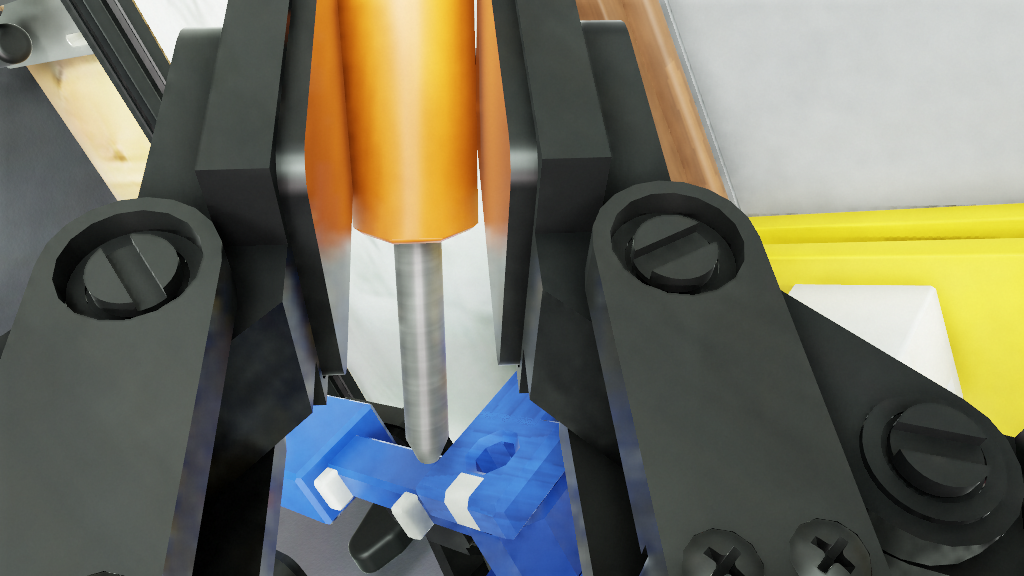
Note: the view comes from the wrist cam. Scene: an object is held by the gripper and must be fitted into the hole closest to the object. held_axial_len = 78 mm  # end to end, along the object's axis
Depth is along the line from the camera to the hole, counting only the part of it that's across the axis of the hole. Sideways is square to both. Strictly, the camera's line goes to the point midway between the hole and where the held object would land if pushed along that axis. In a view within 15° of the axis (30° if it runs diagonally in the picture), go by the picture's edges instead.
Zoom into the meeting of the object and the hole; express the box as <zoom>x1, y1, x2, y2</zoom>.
<zoom>190, 206, 560, 576</zoom>
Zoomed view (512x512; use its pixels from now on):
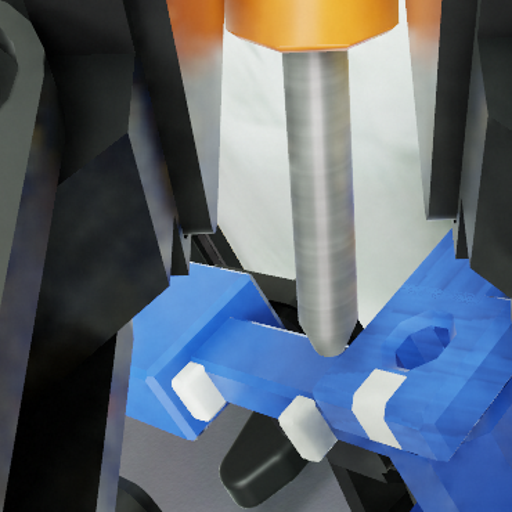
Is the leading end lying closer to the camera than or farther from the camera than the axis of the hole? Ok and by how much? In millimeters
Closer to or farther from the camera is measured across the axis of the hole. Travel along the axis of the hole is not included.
5.0 mm closer
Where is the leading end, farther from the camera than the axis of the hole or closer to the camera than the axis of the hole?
Closer
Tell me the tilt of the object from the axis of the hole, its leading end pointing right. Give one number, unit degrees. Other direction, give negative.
-23
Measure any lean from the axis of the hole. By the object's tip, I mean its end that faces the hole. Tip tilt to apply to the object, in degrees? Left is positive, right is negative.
-23°
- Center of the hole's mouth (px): [418, 340]
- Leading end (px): [330, 350]
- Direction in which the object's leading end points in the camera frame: [0.00, 0.91, 0.42]
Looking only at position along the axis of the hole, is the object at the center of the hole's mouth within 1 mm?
No
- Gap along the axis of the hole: 8.2 mm
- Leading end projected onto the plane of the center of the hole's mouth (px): [365, 406]
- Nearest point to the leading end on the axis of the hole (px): [386, 285]
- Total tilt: 24 degrees
